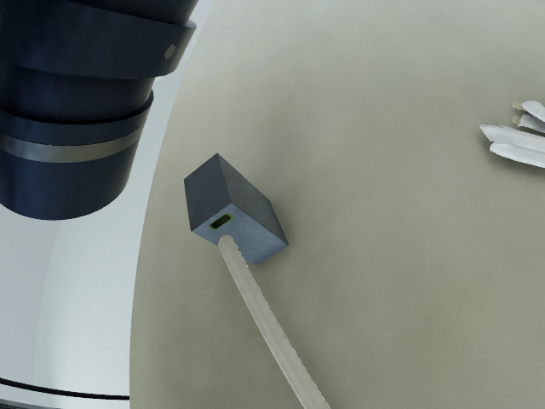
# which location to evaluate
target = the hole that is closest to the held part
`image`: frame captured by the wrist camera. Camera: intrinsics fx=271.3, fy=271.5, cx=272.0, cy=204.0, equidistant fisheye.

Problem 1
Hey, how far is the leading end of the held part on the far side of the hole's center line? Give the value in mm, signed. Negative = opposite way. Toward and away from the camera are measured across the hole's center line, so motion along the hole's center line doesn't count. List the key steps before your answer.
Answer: Leading end at [223, 237], hole at [220, 221]
Gap along the axis ≈ 10.8 mm
Pushed straight in, it lands at [218, 217]
Its miss has a component of 4.6 px to the near side
Scale that way ≈ 1.44 px/mm
Offset = 4.6 / 1.44 = 3.2 mm
So: -3.2

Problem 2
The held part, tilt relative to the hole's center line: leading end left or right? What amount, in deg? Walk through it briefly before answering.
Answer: Leading end at [223, 237]
50 mm back along its center line: [280, 346]
If it were straight, that would be at [257, 355]
The difference has a component of 24.5 px right
At about 3.05 px/mm, that's 24.5 / 3.05 = 8.0 mm
Its rear end leans asin(8.0 / 50) = 9° that way, so its leading end points left
So: left, 9°

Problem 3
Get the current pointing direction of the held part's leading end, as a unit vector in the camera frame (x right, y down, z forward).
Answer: [-0.46, -0.67, 0.59]

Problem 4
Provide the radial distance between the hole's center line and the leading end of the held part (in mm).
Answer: 3.3 mm
